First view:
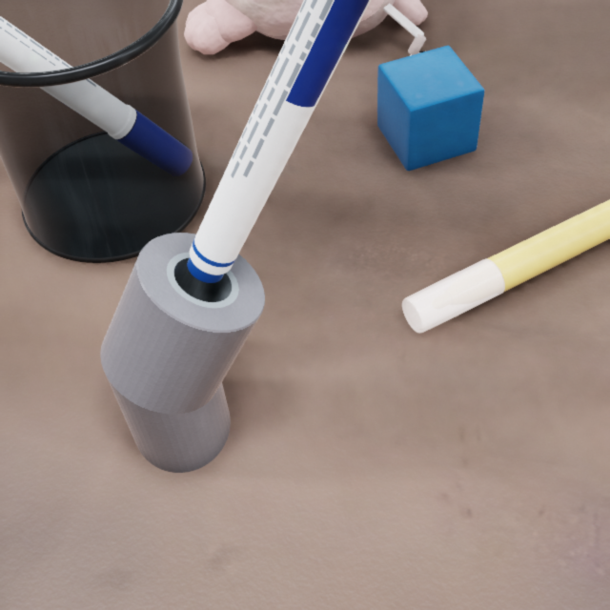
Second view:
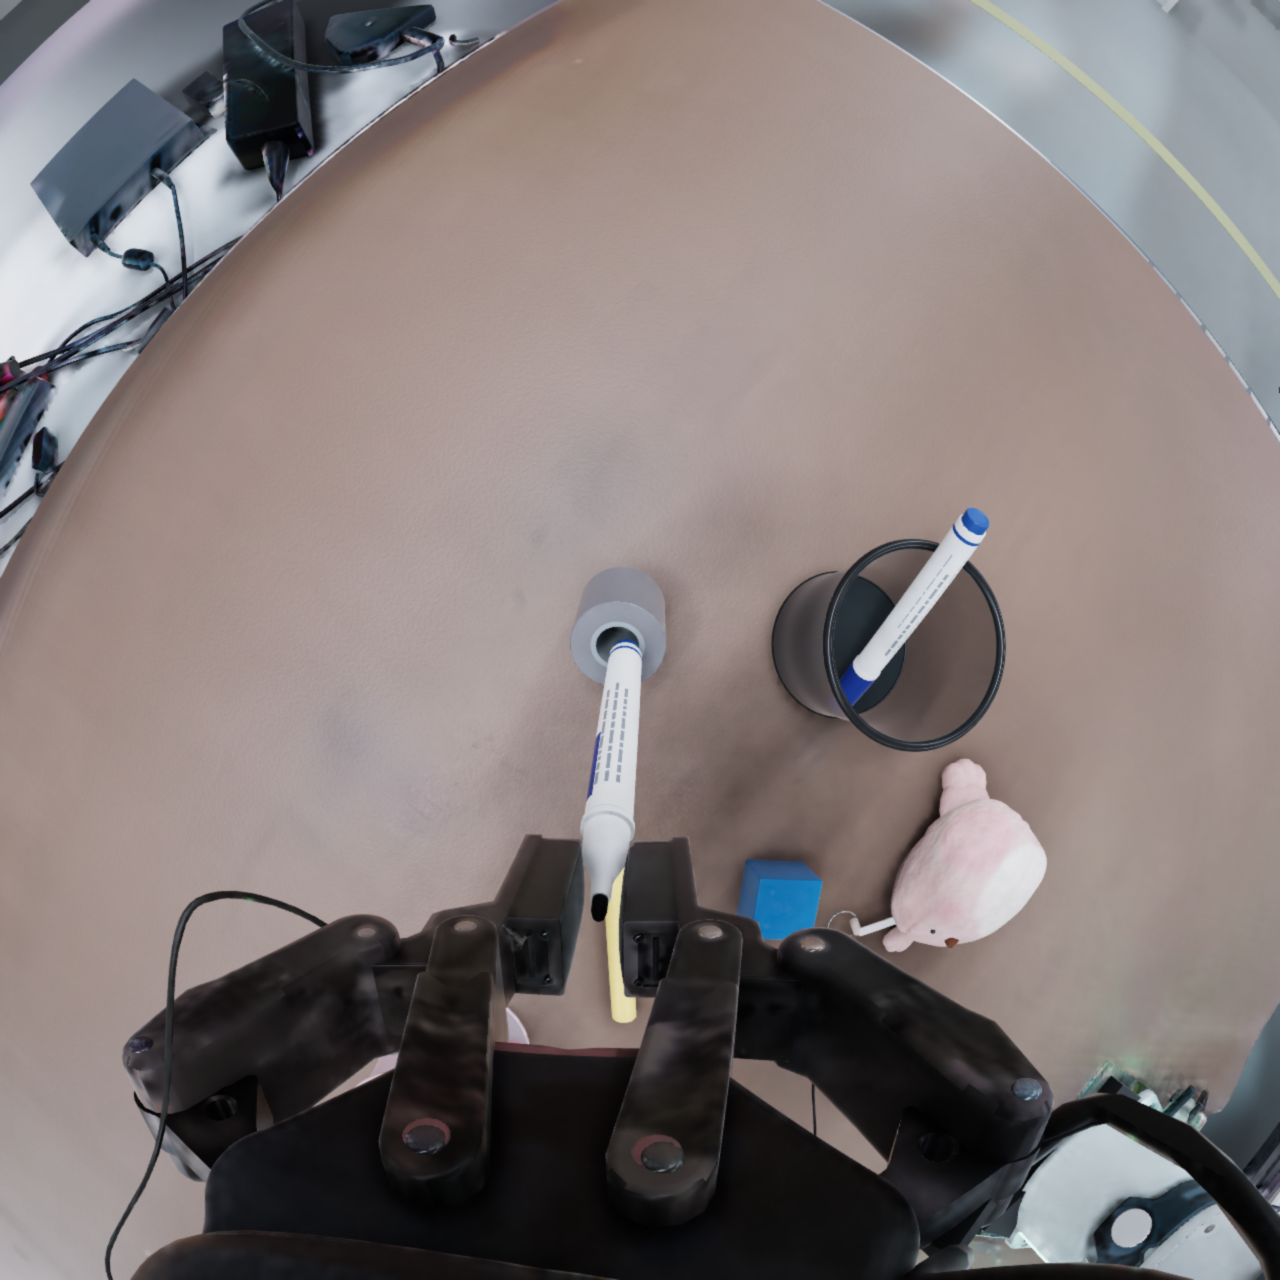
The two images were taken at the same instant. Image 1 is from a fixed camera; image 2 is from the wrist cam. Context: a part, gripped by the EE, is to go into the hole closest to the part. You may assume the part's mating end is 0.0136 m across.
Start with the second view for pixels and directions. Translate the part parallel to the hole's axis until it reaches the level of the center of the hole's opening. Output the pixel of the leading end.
(626,650)
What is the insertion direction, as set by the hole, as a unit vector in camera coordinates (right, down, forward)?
[0.02, -0.45, 0.89]
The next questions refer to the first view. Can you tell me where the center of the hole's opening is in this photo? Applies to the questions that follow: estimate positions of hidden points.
(203,279)
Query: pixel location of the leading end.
(204,269)
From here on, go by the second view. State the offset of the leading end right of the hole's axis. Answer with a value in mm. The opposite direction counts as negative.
3.8
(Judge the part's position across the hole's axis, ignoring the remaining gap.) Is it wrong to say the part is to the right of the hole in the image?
No
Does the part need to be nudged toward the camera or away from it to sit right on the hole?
Toward it
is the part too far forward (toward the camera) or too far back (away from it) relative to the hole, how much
too far back, 1.7 mm
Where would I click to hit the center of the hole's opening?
(617,646)
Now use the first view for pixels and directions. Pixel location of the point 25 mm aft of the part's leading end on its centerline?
(234,209)
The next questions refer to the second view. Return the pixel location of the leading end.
(626,650)
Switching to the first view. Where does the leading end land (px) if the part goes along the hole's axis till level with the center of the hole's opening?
(204,270)
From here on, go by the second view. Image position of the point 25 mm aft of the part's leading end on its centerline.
(623,680)
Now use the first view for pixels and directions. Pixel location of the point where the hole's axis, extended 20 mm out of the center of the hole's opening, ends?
(227,231)
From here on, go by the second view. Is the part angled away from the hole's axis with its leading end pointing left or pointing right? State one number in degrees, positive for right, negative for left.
0
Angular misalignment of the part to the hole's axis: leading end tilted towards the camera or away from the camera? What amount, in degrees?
0°
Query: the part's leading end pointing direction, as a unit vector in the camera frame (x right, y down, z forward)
[0.03, -0.45, 0.89]
